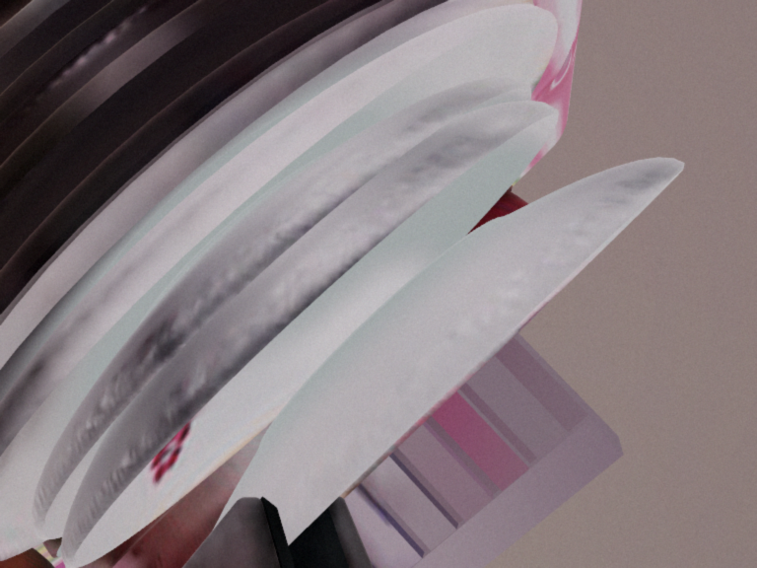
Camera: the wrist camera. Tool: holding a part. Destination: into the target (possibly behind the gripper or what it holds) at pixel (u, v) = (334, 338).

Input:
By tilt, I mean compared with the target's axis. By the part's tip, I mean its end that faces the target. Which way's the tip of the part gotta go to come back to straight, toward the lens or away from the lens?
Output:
Toward

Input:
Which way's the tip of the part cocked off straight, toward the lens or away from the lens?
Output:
Away

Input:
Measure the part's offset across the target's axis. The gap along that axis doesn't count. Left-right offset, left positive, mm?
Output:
-10 mm

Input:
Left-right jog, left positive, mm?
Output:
10 mm
